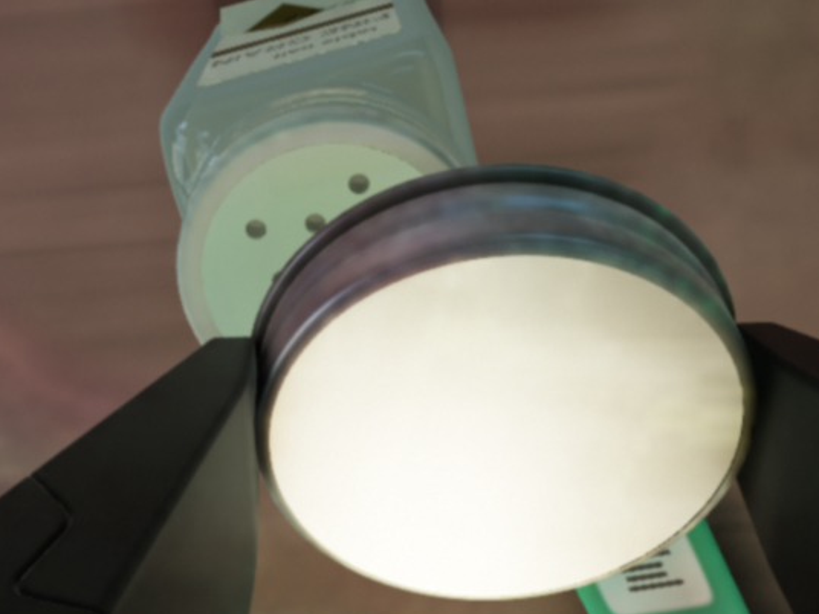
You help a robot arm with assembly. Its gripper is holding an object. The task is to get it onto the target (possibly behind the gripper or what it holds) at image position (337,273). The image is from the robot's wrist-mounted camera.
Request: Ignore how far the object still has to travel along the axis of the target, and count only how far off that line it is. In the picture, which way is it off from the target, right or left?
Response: right
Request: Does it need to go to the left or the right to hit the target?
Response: left
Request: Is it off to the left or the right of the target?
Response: right
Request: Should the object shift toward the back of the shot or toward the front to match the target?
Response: Toward the back
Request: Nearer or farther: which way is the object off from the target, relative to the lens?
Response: Nearer
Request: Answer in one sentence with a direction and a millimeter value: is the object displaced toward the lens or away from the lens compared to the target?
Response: It is displaced 2 mm toward the lens.
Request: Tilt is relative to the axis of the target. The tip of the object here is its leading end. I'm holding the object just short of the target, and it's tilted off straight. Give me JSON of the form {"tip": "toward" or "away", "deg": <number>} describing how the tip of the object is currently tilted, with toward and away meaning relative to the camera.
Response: {"tip": "toward", "deg": 14}
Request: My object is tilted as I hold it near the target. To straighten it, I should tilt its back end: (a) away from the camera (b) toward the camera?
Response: b
